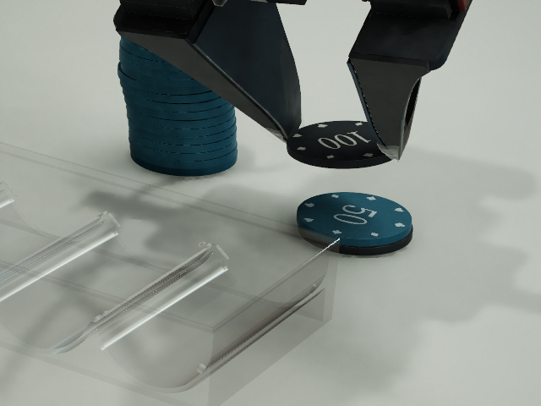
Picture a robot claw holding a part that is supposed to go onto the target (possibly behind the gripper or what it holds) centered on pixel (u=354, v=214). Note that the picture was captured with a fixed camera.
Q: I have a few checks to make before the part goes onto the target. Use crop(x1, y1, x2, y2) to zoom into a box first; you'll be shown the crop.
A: crop(210, 50, 450, 290)
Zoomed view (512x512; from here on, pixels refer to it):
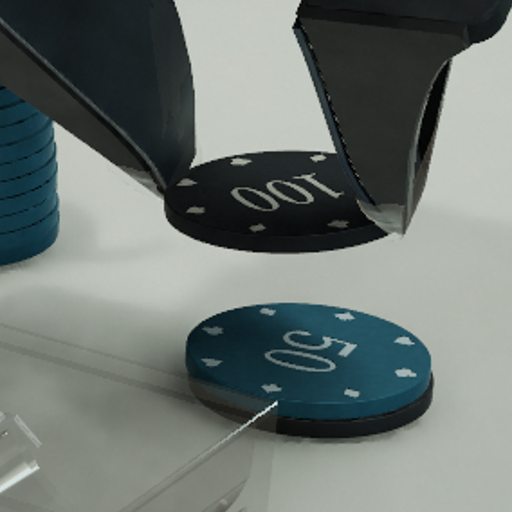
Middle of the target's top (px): (308, 351)
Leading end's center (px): (288, 209)
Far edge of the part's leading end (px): (292, 167)
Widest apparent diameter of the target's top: 246 px
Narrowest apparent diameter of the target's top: 98 px
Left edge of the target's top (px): (185, 341)
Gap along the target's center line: 2.30 cm
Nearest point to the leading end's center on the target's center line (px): (319, 215)
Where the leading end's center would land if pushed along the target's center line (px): (278, 345)
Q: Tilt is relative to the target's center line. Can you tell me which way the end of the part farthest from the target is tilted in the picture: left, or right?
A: Left
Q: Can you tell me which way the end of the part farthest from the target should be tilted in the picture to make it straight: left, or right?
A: Right
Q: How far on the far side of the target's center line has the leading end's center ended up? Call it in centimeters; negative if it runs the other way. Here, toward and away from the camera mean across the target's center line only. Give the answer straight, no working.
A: +0.12
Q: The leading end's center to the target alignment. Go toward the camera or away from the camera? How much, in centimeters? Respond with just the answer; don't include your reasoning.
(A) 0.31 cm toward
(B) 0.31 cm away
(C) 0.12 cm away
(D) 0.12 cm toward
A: D
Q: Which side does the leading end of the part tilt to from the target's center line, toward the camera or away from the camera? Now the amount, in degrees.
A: Toward, 1 degree
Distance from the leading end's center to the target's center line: 0.50 cm
